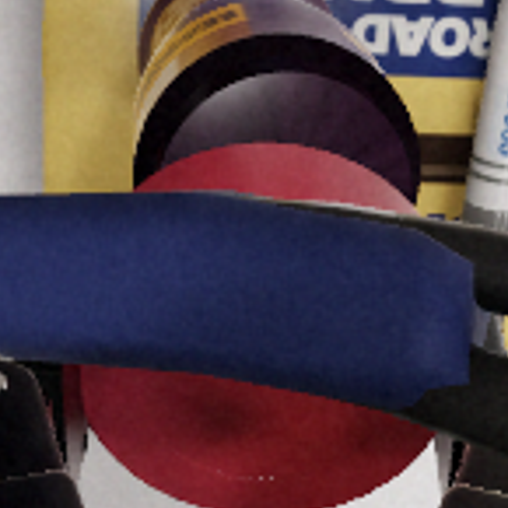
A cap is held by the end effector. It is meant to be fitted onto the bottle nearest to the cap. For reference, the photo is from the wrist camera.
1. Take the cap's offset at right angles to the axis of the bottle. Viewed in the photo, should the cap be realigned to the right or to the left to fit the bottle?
Right

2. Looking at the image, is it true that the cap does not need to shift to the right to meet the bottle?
No

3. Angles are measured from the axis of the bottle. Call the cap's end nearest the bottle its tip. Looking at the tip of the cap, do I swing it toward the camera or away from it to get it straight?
Away

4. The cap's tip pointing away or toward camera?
toward

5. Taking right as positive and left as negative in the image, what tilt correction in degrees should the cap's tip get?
-9°

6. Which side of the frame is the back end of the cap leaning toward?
Left
